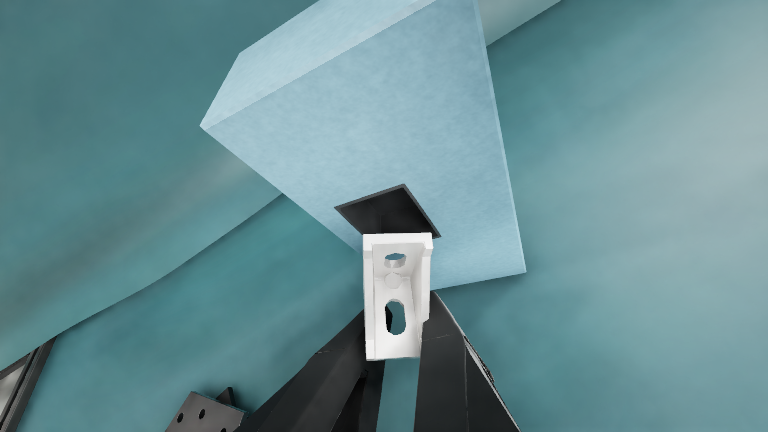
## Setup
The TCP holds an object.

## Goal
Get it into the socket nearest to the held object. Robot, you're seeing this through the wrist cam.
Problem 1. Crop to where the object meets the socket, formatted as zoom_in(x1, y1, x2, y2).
zoom_in(290, 130, 550, 390)
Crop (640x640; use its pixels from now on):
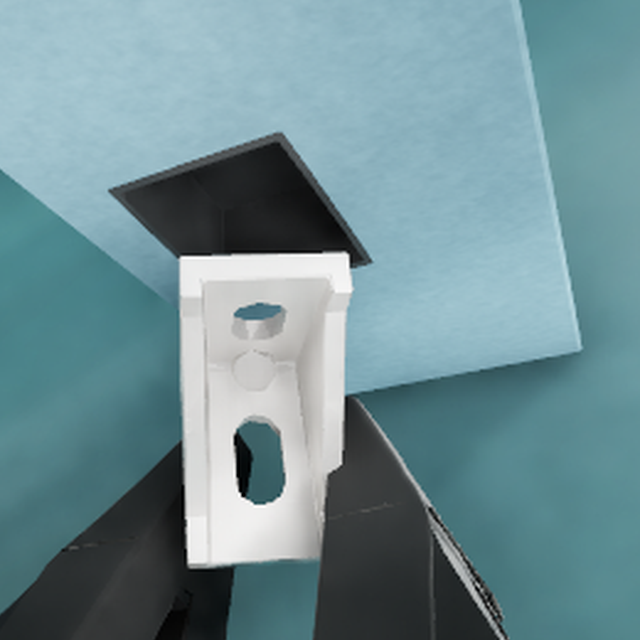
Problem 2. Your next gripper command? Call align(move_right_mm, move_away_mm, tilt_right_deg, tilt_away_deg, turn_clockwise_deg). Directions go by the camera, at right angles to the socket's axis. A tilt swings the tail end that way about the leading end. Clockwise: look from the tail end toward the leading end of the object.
align(-0.3, 0.5, -2, -2, -28)
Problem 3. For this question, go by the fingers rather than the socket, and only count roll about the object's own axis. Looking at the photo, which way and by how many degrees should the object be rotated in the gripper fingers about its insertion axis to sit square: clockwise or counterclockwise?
counterclockwise, 29°
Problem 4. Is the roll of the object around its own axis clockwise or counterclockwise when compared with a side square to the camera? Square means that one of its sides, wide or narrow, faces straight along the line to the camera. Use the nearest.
Clockwise
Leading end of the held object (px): (255, 308)
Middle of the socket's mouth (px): (249, 230)
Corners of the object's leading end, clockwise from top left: (173, 256), (352, 251), (317, 347), (180, 352)
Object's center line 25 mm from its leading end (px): (272, 521)
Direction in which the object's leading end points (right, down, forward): [-0.05, -0.84, 0.55]
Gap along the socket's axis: 0.012 m
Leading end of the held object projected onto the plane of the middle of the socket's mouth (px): (251, 228)
